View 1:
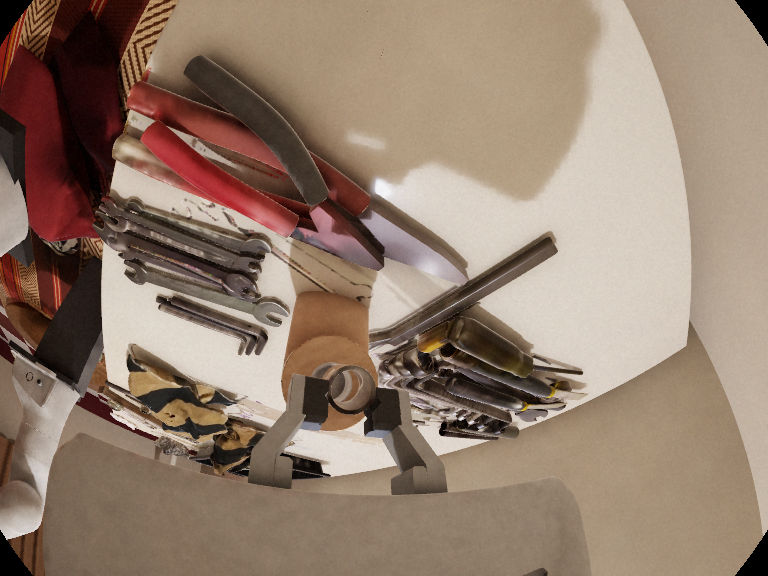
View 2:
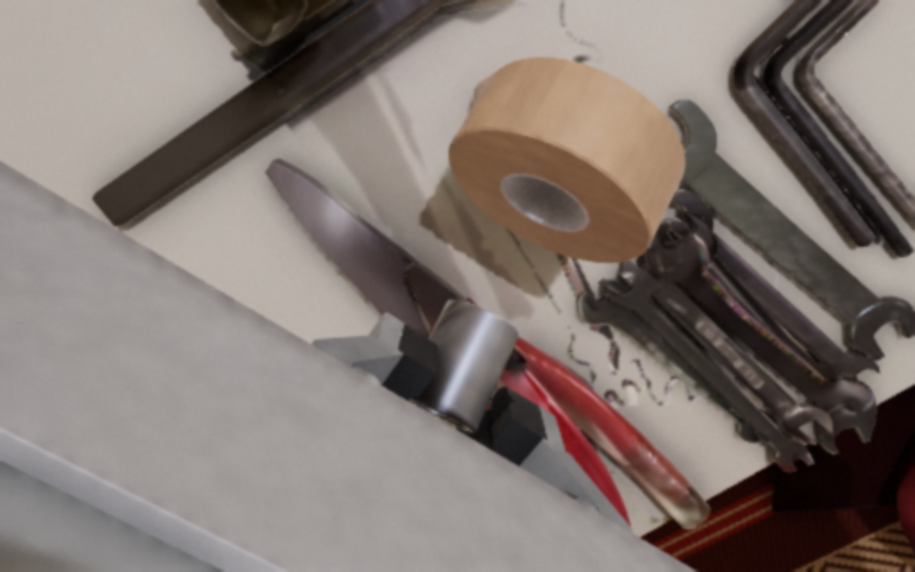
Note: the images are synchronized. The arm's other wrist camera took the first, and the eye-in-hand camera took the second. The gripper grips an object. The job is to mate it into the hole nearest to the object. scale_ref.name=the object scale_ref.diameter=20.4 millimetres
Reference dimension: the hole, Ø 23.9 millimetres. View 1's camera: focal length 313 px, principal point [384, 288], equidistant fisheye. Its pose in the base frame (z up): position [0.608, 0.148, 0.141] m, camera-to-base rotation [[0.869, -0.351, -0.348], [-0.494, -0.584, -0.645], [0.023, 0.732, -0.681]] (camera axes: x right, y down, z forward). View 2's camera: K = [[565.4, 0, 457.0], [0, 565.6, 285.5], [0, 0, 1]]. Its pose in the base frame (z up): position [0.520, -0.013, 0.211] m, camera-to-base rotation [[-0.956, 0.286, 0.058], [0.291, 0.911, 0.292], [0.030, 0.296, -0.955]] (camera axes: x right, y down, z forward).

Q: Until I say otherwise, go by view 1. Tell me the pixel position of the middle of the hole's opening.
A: [331, 384]

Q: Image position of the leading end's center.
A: [342, 385]

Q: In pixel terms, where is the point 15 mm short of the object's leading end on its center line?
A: [347, 387]

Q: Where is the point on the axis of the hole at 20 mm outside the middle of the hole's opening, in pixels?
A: [337, 386]

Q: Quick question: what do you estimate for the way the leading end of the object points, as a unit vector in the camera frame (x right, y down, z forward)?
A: [-0.27, 0.22, 0.94]

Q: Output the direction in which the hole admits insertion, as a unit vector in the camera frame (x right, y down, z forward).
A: [-0.33, 0.23, 0.92]

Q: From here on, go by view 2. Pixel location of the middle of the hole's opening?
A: [543, 203]

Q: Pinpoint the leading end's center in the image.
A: [483, 317]

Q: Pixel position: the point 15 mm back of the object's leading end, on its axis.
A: [457, 371]

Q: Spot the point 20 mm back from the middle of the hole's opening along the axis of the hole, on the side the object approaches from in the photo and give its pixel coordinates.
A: [509, 267]

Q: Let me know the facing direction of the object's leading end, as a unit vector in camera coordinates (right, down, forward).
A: [0.43, -0.87, 0.25]

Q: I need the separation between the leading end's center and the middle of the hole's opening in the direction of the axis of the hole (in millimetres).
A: 34

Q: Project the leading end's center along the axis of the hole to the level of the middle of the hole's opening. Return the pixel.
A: [542, 207]

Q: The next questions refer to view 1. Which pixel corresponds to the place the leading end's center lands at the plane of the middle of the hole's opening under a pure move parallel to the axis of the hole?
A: [330, 380]

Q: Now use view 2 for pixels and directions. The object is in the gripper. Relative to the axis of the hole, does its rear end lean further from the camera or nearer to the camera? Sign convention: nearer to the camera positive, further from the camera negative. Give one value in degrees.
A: 0

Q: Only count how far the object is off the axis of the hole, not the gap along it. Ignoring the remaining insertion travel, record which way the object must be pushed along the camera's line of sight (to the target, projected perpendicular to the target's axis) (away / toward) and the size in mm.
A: Toward, 2 mm

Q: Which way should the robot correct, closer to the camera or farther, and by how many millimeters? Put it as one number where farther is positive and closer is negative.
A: -2 mm

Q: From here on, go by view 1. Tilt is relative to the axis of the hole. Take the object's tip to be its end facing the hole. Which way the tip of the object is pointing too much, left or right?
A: It points too much to the right.

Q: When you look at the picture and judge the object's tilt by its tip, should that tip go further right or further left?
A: The tip should go further left.
